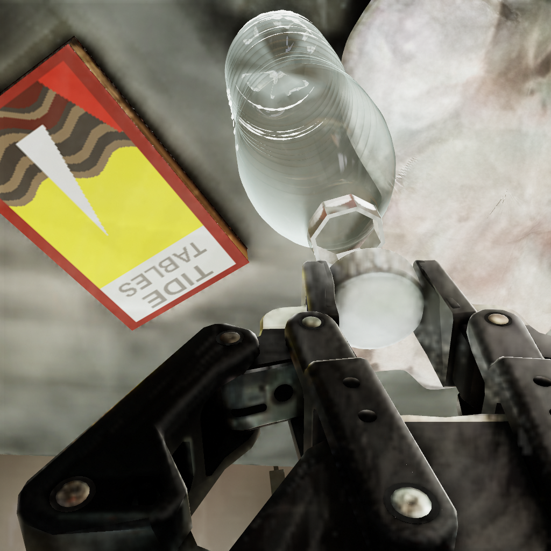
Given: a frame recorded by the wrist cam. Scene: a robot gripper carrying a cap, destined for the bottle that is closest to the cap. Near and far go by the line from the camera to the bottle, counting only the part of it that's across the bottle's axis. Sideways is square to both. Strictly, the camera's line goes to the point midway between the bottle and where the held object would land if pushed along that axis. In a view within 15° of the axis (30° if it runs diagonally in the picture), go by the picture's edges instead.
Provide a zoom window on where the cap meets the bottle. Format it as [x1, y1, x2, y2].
[280, 180, 470, 370]
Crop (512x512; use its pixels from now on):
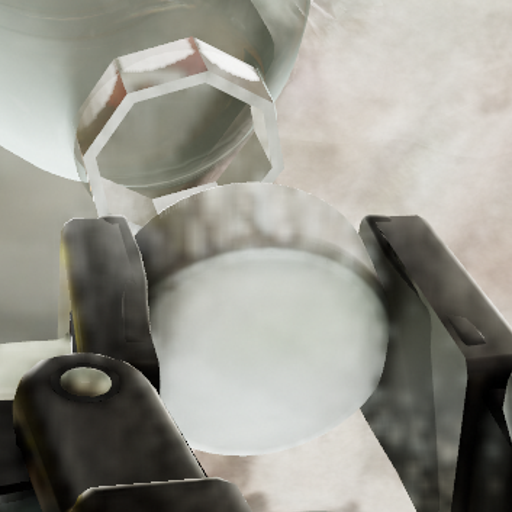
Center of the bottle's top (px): (184, 163)
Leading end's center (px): (238, 293)
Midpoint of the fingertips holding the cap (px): (234, 295)
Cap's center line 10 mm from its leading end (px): (254, 346)
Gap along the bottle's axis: 16 mm
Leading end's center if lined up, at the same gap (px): (215, 243)
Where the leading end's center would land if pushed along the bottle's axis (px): (206, 211)
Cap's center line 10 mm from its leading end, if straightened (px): (261, 350)
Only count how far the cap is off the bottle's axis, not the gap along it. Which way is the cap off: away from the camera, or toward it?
away
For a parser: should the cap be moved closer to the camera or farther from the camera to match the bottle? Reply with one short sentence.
It should be moved closer to the camera.
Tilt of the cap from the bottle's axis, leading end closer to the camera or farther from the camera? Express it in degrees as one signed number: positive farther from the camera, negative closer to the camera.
5
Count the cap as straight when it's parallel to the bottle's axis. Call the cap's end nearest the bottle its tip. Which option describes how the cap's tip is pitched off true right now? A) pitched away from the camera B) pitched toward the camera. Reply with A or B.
A
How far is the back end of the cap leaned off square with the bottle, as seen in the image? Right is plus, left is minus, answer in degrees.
-3°
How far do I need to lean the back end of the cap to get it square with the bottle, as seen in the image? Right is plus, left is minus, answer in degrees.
3°
